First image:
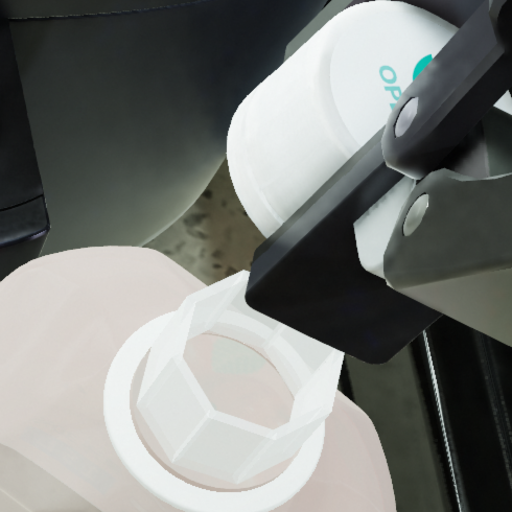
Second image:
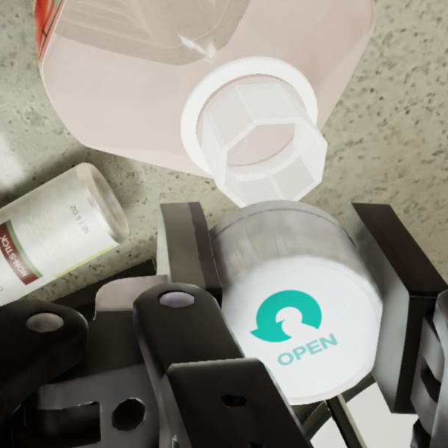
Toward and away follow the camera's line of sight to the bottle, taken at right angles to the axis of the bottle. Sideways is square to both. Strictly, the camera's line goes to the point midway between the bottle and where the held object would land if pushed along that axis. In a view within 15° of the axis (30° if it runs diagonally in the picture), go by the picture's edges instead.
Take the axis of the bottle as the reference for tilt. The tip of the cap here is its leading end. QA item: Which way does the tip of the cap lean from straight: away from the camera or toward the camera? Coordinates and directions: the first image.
The tip leans 11° toward the camera.

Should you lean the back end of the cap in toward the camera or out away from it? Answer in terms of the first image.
toward

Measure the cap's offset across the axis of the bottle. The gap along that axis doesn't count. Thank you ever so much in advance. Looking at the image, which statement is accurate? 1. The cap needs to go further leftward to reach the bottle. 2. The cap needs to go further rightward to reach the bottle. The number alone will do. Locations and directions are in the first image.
2

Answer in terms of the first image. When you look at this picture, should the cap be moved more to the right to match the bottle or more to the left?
right

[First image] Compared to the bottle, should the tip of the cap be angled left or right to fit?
Right.

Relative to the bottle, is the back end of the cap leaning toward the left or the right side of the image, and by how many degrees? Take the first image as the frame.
Toward the right side, 5 degrees

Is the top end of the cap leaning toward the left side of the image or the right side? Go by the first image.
Right side

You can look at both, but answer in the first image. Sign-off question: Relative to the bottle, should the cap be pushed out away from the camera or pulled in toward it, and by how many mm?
In toward the camera, 7.1 mm

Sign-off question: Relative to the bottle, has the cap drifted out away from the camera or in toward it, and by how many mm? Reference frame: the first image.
Out away from the camera, 7.1 mm
